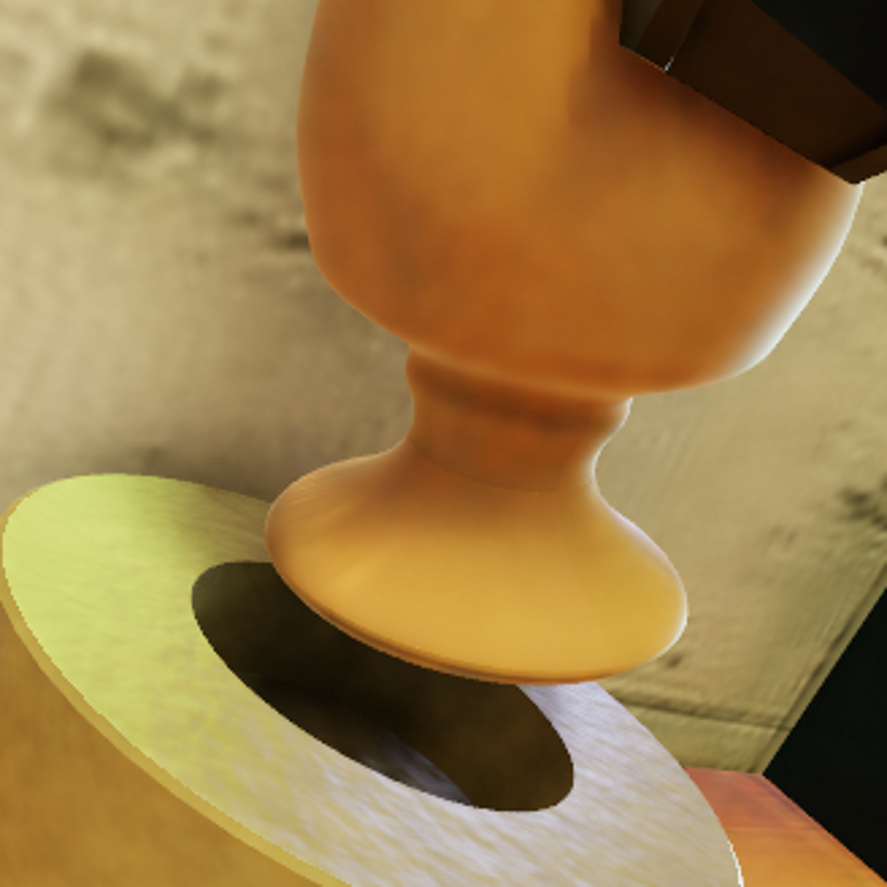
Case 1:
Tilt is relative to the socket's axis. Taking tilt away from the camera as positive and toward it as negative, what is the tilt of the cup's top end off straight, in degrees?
-11.6°
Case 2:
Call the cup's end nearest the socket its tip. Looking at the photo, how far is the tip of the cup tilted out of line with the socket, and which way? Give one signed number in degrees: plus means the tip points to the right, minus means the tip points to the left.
14.2°
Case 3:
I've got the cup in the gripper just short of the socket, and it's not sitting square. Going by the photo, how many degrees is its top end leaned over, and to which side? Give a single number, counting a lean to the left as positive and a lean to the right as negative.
14.2°
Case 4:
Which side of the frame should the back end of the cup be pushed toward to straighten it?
Right
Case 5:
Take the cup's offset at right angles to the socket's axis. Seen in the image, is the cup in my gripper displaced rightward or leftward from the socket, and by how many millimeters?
Rightward, 3 mm
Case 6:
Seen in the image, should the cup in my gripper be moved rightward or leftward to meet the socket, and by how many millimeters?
Leftward, 3 mm
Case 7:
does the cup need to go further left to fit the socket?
yes
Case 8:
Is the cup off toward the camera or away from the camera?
away from the camera
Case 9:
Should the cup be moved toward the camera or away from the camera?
toward the camera
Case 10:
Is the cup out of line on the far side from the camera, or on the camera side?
On the far side from the camera, 2 mm.
